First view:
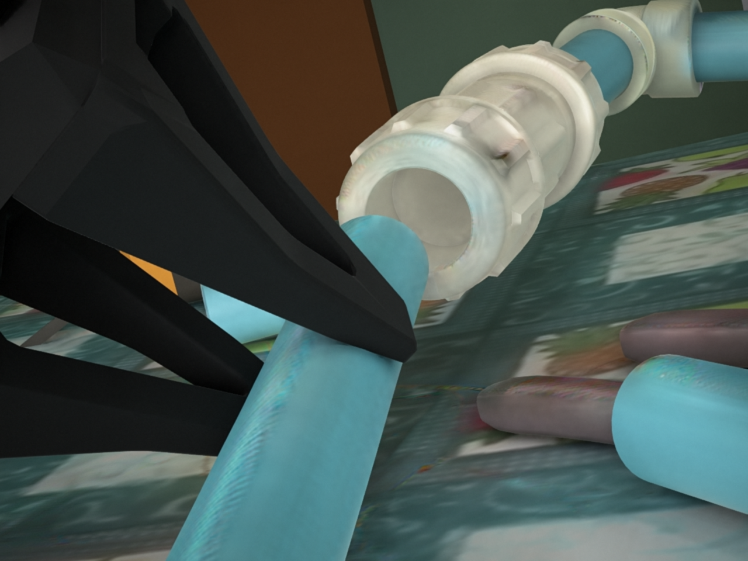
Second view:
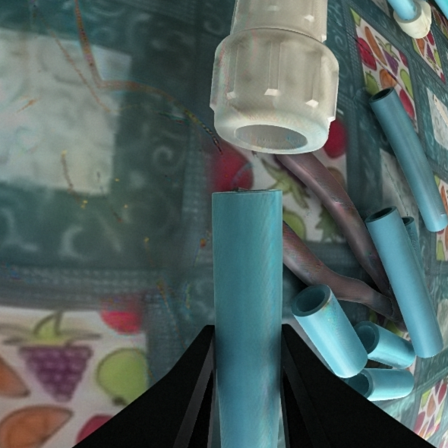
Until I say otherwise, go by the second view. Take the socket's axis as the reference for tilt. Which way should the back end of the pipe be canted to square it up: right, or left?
It should be canted left.
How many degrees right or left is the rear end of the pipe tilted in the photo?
7° right.
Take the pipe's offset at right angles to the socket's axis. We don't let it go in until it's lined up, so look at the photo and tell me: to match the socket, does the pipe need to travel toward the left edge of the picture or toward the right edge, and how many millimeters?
Toward the right edge, 5.4 mm
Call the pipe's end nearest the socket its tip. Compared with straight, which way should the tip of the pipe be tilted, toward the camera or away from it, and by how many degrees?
Away from the camera, 10°
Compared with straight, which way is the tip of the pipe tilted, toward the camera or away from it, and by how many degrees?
Toward the camera, 10°
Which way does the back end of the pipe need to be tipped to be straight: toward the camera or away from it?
The back end needs to be tipped toward the camera.
